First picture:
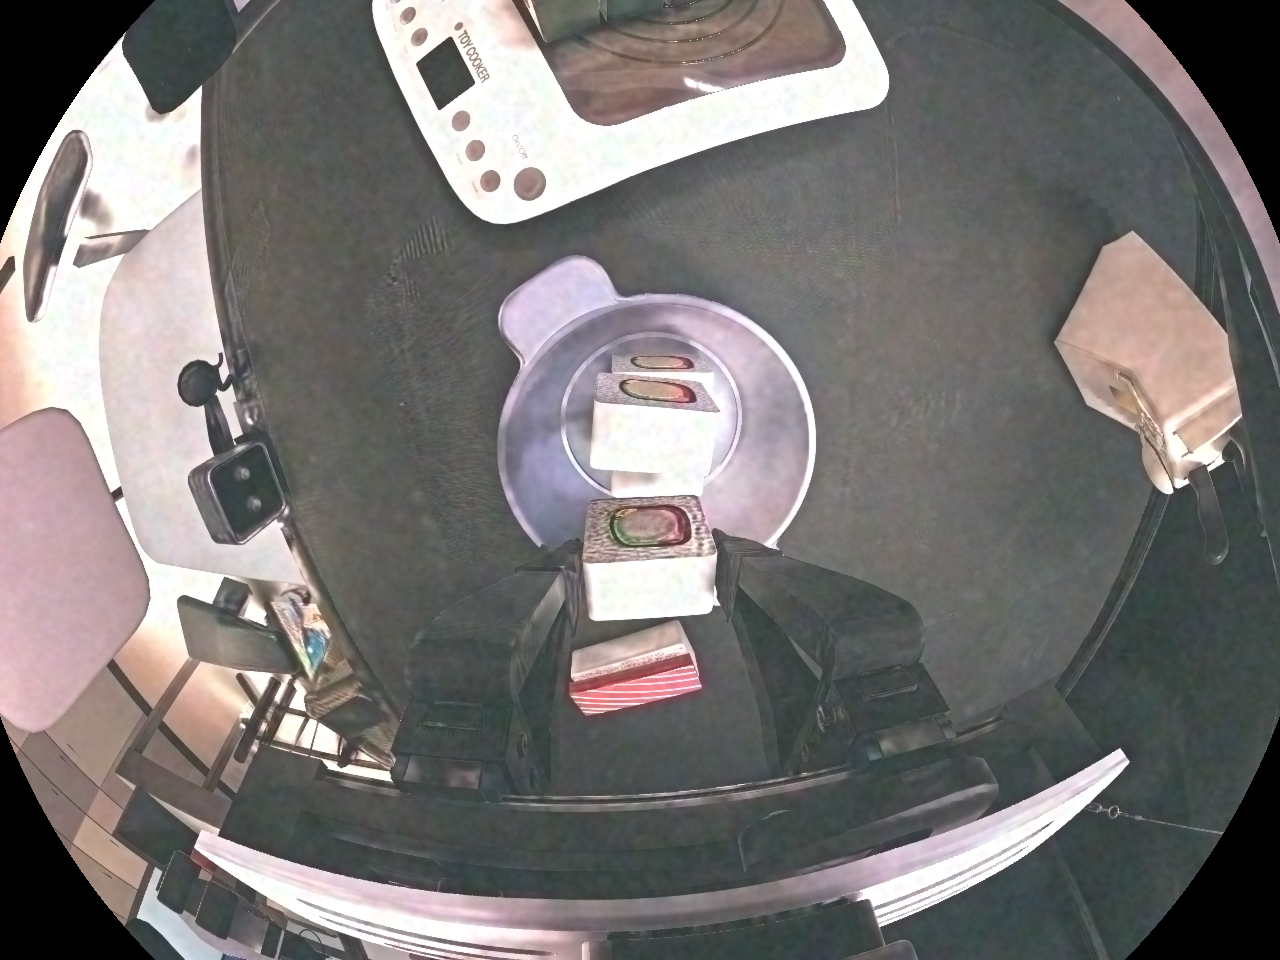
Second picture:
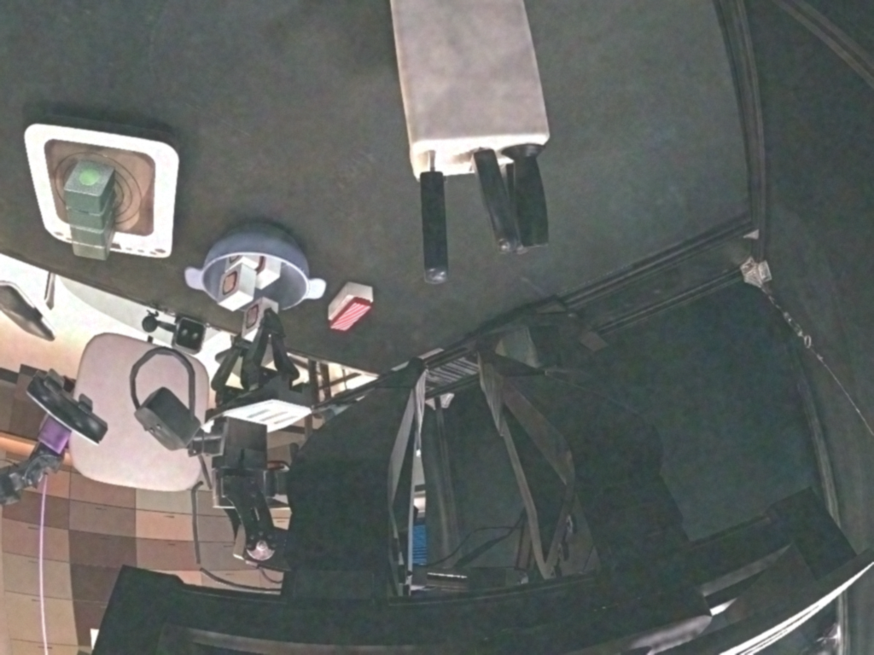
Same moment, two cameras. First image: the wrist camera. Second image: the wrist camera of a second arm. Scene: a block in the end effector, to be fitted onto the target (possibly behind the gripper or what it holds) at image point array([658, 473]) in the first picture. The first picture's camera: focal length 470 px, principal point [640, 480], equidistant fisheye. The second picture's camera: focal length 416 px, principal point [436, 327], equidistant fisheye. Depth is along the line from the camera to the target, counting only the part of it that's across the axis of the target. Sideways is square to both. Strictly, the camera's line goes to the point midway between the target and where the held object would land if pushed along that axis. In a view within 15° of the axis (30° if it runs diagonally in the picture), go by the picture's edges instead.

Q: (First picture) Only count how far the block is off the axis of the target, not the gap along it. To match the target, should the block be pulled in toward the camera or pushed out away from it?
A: Pulled in
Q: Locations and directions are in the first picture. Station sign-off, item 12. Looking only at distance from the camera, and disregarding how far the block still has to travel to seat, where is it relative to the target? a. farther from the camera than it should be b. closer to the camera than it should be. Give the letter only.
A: a
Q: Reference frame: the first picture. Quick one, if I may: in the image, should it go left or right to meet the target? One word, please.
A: right
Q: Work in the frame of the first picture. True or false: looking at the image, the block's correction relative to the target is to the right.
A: True
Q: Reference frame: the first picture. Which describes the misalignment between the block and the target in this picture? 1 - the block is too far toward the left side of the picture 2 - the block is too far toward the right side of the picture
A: 1
